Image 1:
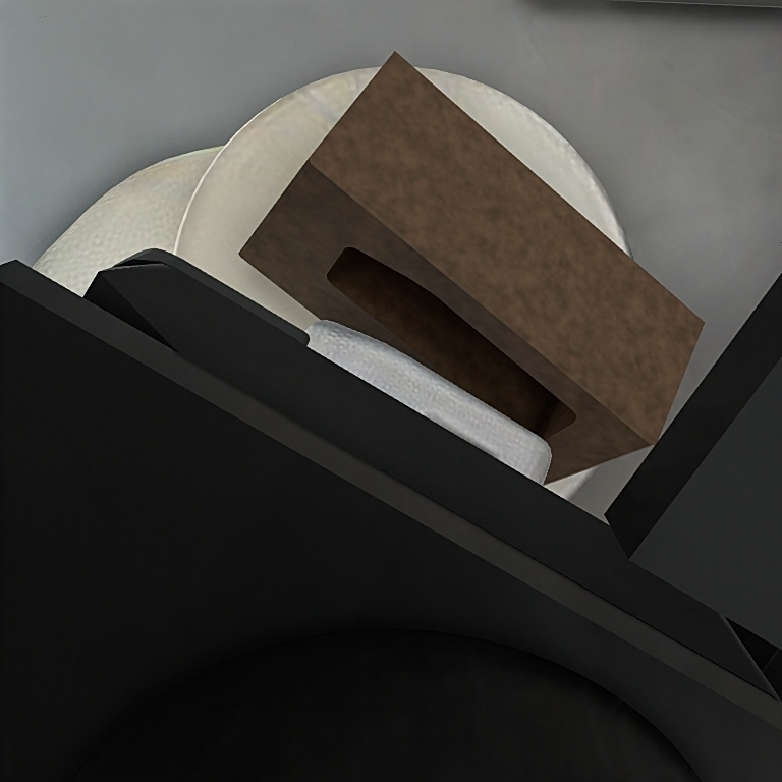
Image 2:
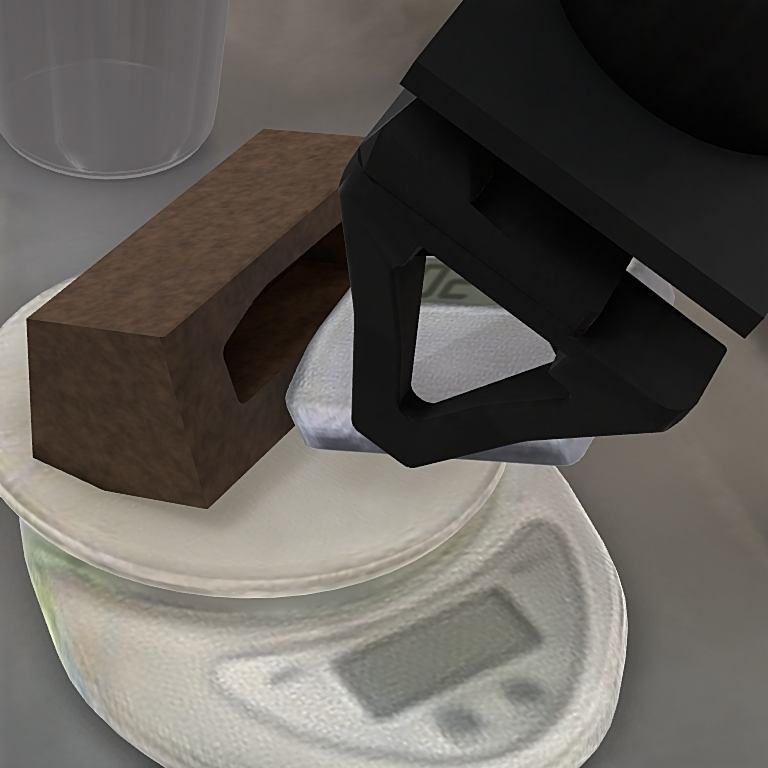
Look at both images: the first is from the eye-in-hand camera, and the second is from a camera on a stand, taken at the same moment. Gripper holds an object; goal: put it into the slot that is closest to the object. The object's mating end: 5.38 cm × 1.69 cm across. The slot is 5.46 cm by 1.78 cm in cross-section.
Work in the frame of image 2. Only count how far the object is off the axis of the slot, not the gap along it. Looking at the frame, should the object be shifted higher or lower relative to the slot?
Higher

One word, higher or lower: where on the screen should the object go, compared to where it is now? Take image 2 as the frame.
higher

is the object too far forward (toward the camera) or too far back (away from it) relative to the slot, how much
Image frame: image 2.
too far back, 8.0 mm

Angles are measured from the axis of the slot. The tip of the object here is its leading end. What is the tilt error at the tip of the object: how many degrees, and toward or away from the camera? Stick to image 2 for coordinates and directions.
2.8° toward the camera

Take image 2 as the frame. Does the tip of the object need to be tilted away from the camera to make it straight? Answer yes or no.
yes

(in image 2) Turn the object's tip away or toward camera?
away

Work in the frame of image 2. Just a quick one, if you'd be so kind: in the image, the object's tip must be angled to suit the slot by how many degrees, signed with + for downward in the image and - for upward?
-3.9°

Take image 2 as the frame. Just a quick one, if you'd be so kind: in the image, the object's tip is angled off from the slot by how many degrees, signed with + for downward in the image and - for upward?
+3.9°

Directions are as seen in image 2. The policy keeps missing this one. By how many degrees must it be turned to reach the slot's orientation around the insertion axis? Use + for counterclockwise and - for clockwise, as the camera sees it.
-6.6°

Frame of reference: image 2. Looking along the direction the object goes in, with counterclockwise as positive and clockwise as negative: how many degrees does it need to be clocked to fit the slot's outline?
-6.6°

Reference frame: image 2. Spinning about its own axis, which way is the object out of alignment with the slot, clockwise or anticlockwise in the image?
It's out anticlockwise.
